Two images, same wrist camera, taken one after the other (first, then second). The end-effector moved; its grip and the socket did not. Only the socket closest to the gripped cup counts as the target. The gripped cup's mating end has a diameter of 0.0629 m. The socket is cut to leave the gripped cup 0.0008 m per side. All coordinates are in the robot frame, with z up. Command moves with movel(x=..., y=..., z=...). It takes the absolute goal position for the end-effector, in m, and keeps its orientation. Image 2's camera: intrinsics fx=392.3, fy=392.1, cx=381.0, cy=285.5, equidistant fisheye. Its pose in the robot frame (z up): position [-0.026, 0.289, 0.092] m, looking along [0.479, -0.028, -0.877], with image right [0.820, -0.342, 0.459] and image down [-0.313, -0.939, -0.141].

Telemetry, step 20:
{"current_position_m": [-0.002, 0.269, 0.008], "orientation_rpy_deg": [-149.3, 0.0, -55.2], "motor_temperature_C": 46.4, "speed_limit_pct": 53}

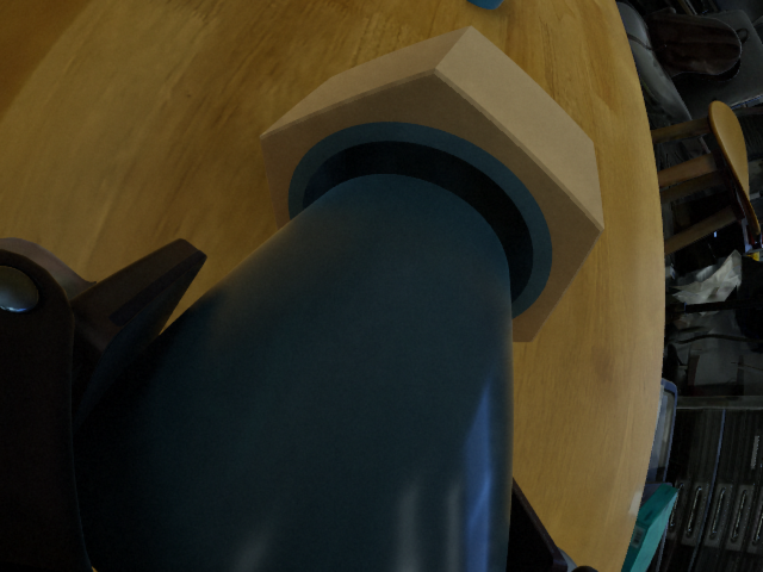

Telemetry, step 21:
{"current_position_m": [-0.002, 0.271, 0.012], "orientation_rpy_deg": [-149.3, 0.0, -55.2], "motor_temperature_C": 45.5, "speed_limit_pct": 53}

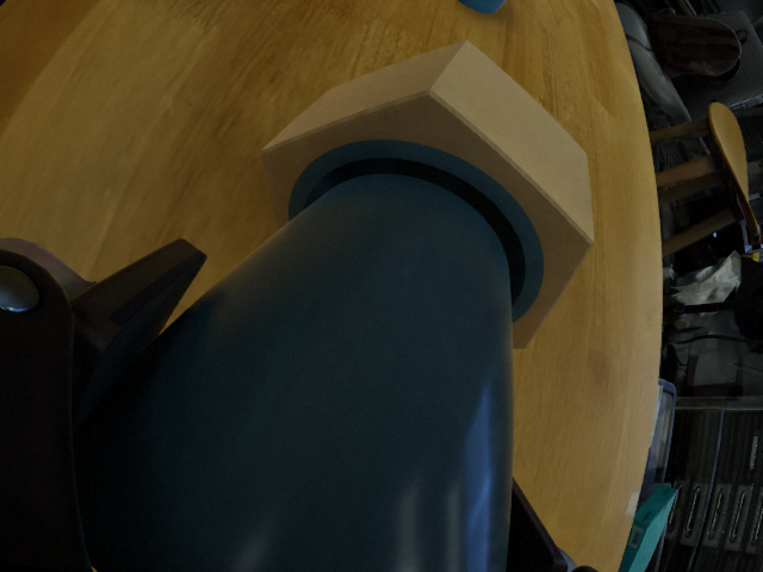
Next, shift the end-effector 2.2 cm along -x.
movel(x=-0.024, y=0.271, z=0.012)
